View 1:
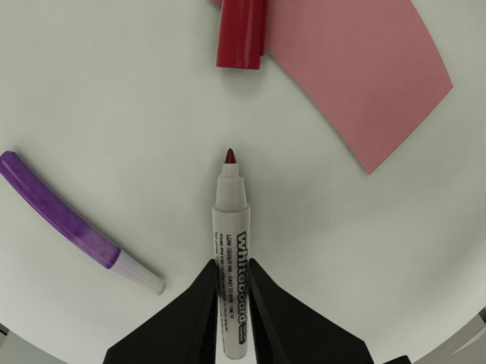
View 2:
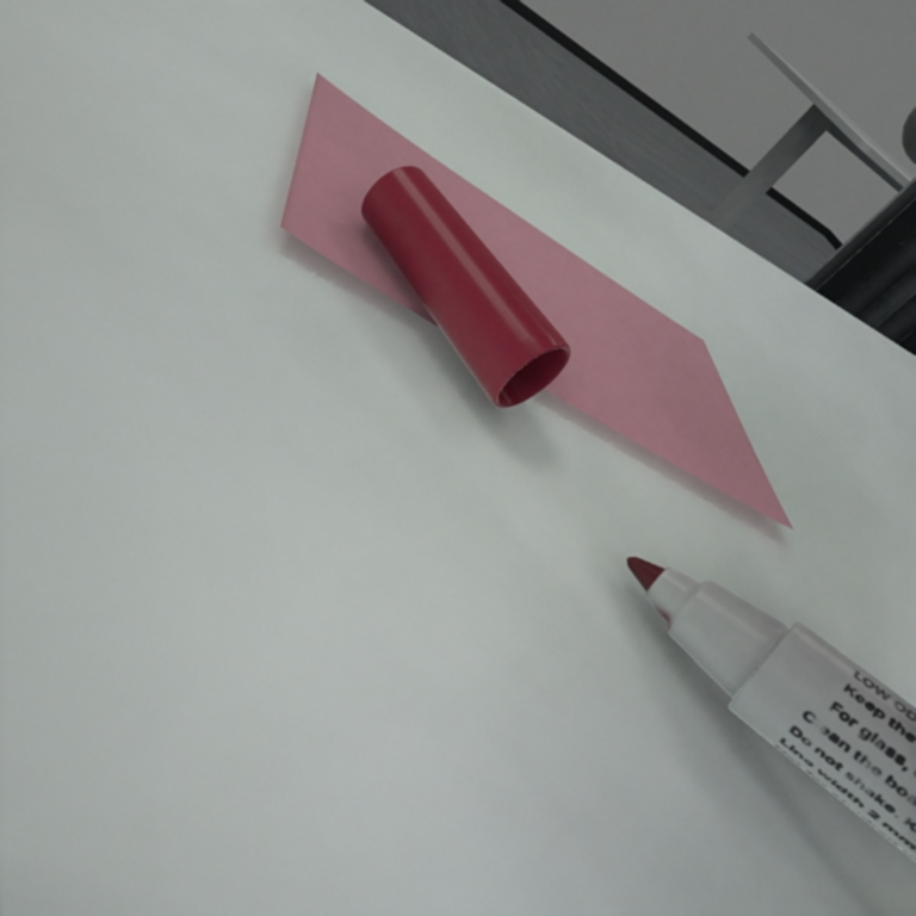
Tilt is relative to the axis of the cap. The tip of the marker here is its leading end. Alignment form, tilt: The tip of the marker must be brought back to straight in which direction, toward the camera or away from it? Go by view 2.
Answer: The tip must be brought back 3° toward the camera.
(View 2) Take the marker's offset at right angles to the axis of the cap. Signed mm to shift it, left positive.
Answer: -5.5 mm
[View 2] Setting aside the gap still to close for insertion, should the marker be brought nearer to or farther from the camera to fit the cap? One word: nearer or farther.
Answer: nearer
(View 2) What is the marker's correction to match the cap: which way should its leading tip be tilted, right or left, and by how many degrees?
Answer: Right, 15 degrees
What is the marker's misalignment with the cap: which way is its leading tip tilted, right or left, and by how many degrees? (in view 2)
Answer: Left, 15 degrees
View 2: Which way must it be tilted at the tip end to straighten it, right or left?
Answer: right
